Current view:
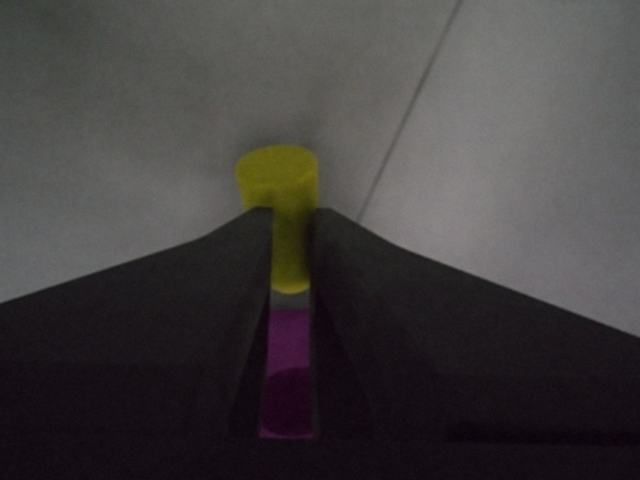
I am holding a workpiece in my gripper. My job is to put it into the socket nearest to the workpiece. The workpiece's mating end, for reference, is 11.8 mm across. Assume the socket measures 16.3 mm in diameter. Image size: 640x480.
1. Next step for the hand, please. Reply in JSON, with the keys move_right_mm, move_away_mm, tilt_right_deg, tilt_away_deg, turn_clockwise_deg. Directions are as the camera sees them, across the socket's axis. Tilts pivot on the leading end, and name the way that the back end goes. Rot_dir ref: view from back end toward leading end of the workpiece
{"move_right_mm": -2.8, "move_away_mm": -7.9, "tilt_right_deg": -1, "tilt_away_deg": -1, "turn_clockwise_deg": 0}
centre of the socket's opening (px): [296, 400]
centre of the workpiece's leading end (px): [293, 286]
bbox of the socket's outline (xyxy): [252, 367, 340, 436]
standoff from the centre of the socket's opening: 19.9 mm
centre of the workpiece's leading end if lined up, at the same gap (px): [281, 318]
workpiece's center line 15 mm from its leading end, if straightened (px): [282, 215]
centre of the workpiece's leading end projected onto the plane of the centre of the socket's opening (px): [305, 366]
